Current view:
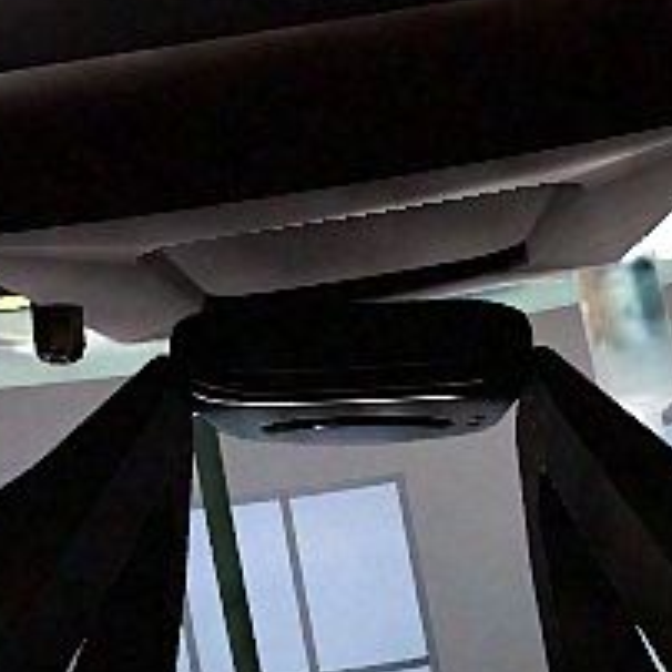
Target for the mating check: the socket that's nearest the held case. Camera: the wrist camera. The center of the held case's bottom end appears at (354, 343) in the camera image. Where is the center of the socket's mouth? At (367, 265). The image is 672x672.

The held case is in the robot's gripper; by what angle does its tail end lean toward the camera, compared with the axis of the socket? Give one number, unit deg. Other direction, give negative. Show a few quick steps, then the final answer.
If it were straight, the held case would be seen about 83° from end-on
It's seen about 78° from end-on
Its tail end leans 83 - 78 = 5° toward the camera, so its leading end points away from the camera
So: 5
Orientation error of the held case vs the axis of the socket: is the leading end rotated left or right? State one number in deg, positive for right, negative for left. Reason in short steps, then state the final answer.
Leading end at (354, 343)
10 mm back along its center line: (356, 424)
If it were straight, that would be at (368, 424)
The difference has a component of 11.1 px left
At about 8.54 px/mm, that's 11.1 / 8.54 = 1.3 mm
Its tail end leans asin(1.3 / 10) = 7° that way, so its leading end points right
So: 7
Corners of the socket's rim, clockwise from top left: (116, 251), (603, 171), (533, 269), (207, 323)
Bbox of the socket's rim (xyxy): [116, 171, 603, 323]
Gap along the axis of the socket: 8.7 mm
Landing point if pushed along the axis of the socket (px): (342, 273)
